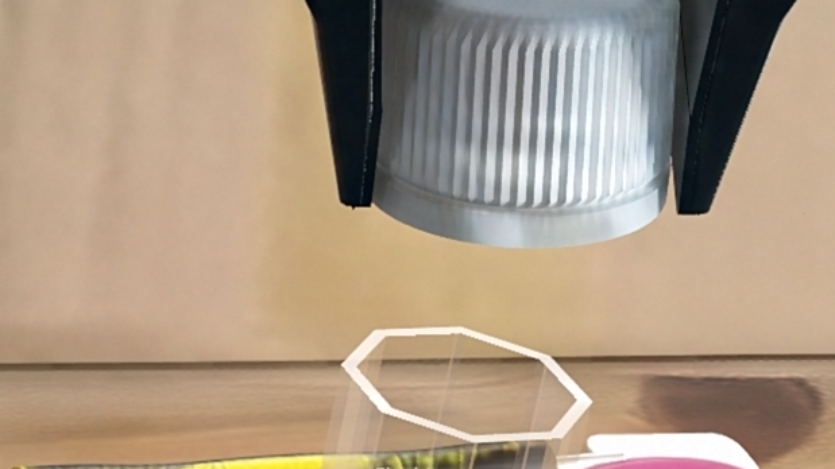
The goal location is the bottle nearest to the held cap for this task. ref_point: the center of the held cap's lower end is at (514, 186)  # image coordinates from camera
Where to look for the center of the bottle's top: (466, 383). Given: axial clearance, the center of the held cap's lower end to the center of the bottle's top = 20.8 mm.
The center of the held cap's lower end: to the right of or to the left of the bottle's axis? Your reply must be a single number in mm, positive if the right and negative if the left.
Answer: 0.5
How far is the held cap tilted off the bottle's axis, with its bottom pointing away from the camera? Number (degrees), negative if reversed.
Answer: 0
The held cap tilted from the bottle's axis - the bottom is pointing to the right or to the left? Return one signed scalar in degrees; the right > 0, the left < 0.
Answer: 8
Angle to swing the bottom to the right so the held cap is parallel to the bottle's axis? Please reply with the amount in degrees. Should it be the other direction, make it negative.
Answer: -8
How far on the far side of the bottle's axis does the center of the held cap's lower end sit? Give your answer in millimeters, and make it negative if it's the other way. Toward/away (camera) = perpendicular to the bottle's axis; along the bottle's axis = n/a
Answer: 5.1
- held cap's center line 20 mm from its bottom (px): (525, 5)
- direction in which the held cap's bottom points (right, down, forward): [-0.05, 0.89, 0.45]
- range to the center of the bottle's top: 50.1 cm
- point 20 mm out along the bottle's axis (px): (503, 212)
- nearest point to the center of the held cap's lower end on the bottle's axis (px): (505, 204)
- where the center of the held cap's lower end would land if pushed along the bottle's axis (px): (476, 363)
